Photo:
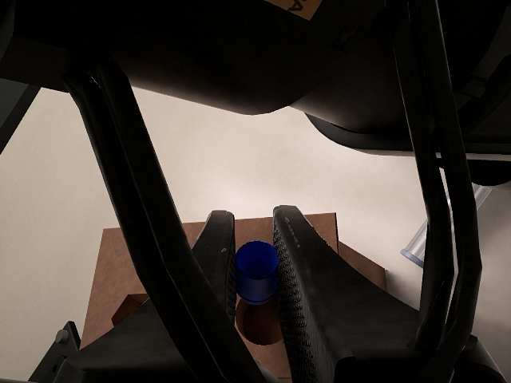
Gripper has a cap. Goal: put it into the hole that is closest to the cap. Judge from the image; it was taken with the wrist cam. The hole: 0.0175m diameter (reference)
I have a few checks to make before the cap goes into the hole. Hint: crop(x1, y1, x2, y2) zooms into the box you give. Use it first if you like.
crop(160, 213, 330, 383)
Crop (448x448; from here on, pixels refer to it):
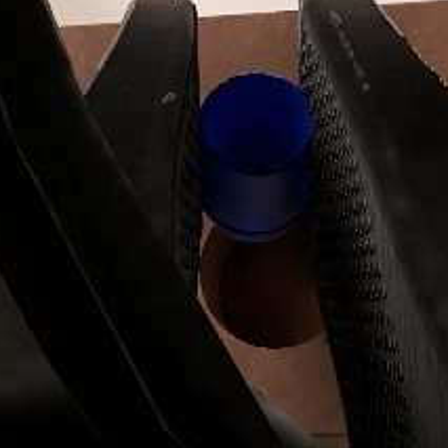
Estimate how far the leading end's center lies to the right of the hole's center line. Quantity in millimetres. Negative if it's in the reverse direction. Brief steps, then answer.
Leading end at [254, 199], hole at [276, 266]
Gap along the axis ≈ 6.6 mm
Pushed straight in, it lands at [265, 217]
Its miss has a component of 10.7 px to the left
Scale that way ≈ 8.87 px/mm
Offset = 10.7 / 8.87 = 1.2 mm
=> -1.2
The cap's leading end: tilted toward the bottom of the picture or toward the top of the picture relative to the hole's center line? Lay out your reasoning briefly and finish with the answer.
Leading end at [254, 199]
10 mm back along its center line: [256, 153]
If it were straight, that would be at [235, 169]
The difference has a component of 15.4 px toward the top of the picture
At about 9.49 px/mm, that's 15.4 / 9.49 = 1.6 mm
Its rear end leans asin(1.6 / 10) = 9° that way, so its leading end points toward the bottom of the picture
=> down
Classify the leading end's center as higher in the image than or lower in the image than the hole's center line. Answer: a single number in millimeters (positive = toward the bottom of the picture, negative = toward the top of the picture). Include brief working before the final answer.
Leading end at [254, 199], hole at [276, 266]
Gap along the axis ≈ 6.6 mm
Pushed straight in, it lands at [265, 217]
Its miss has a component of 48.9 px toward the top of the picture
Scale that way ≈ 8.91 px/mm
Offset = 48.9 / 8.91 = 5.5 mm
=> -5.5
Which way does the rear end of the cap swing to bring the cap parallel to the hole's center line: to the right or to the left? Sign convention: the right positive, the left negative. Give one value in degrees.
-12
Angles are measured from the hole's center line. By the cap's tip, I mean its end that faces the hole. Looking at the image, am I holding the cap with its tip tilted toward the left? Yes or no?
Yes
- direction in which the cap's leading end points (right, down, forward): [-0.01, 0.63, 0.78]
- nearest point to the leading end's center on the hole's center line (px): [265, 249]
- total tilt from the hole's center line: 15°
